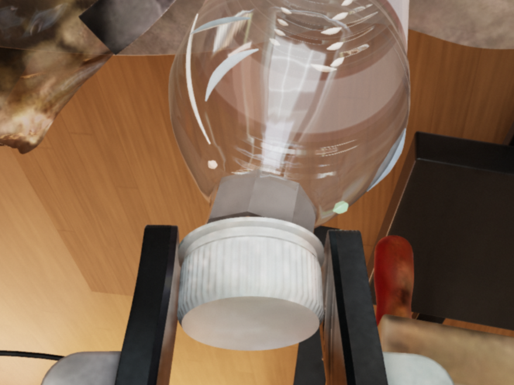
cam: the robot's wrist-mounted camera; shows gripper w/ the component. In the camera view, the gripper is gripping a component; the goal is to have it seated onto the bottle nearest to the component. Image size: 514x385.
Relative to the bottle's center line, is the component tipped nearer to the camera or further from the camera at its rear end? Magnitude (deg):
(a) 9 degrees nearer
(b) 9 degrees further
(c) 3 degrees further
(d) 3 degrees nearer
c

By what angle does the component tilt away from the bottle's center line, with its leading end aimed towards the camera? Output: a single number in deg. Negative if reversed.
3

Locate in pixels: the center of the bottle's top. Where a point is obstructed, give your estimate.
(253, 247)

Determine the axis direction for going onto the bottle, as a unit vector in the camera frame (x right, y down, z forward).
[0.17, -0.74, 0.65]

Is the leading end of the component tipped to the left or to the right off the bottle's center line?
Left

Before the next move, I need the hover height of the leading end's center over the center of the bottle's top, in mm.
4.1 mm

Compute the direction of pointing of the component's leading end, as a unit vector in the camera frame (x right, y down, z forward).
[-0.02, -0.80, 0.59]

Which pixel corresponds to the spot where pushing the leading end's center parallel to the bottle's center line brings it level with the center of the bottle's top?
(254, 239)

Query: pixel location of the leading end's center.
(251, 255)

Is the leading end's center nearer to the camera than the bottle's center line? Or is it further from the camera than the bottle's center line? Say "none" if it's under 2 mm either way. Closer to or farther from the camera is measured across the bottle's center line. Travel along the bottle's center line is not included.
Nearer

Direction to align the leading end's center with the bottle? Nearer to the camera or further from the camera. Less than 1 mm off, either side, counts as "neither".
Further
